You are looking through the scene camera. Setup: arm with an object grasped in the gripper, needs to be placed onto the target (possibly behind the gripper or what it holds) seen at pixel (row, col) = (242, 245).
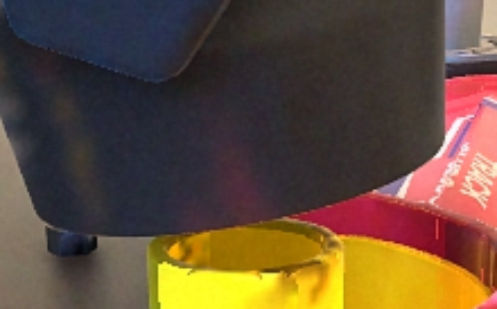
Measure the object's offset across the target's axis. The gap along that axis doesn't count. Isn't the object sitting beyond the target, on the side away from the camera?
Yes
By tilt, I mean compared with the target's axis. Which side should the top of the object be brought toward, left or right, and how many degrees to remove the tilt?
Right, 8.9°
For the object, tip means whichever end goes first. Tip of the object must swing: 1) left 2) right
1
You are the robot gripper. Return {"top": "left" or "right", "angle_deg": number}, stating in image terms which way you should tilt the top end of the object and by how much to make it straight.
{"top": "right", "angle_deg": 8.9}
